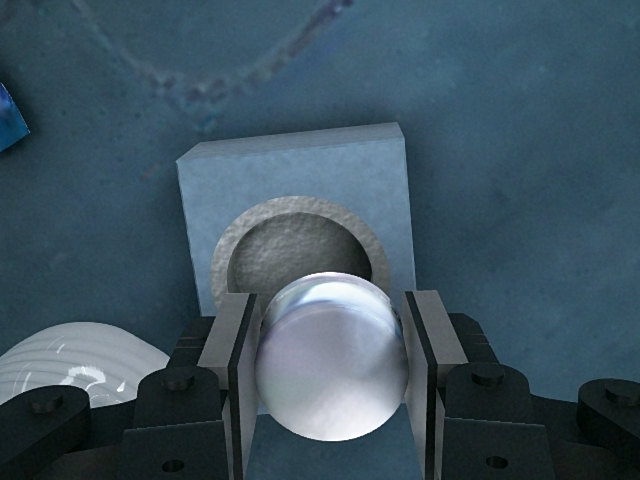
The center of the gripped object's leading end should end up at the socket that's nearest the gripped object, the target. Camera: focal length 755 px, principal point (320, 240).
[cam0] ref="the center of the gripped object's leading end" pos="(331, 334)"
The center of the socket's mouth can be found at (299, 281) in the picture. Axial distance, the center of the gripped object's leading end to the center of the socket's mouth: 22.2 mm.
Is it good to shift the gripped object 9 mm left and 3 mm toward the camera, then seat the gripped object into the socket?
Yes. It's already straight, so go ahead.
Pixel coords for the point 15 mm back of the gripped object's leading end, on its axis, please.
(331, 366)
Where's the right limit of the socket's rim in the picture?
(372, 291)
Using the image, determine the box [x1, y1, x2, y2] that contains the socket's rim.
[227, 212, 372, 347]
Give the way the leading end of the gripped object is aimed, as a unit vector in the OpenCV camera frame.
[0.02, -0.31, 0.95]
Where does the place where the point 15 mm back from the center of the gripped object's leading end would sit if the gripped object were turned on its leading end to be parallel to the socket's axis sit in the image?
(329, 364)
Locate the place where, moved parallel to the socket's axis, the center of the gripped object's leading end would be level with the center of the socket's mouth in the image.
(334, 298)
